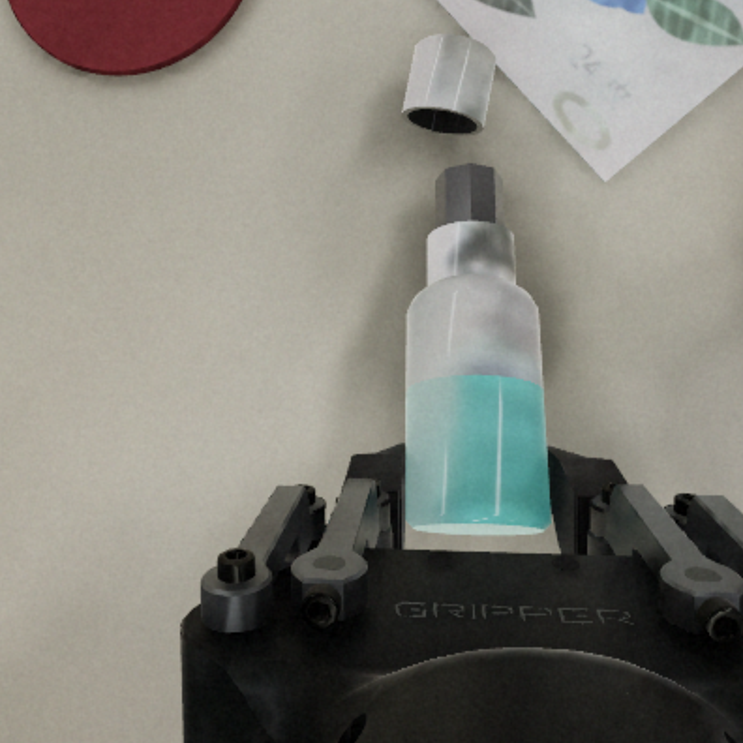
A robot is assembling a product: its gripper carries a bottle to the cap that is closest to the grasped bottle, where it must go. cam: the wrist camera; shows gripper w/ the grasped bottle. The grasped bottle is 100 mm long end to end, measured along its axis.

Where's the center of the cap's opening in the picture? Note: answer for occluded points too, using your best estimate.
x=442, y=121
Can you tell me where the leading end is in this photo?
x=468, y=179
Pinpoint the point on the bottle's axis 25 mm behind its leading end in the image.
x=470, y=256
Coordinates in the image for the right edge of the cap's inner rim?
x=477, y=127
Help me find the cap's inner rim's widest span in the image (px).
71
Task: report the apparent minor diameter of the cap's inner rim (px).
22
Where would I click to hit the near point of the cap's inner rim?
x=443, y=110
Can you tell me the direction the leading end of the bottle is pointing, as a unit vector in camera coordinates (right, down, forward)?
[0.03, -0.92, 0.40]
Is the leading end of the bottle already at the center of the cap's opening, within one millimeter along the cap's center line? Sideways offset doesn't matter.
No
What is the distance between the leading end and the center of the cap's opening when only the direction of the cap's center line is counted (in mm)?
15.5
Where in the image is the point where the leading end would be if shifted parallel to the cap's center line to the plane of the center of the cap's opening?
x=477, y=130
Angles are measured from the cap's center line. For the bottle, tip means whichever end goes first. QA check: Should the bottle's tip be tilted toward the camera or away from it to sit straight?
The tip should be tilted 15° toward the camera.
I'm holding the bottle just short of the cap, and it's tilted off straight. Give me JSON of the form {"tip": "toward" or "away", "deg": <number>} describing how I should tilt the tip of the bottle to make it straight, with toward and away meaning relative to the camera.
{"tip": "toward", "deg": 15}
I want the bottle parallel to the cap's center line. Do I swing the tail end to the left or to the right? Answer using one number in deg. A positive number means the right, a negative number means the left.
-10
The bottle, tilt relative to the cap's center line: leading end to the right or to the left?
Left
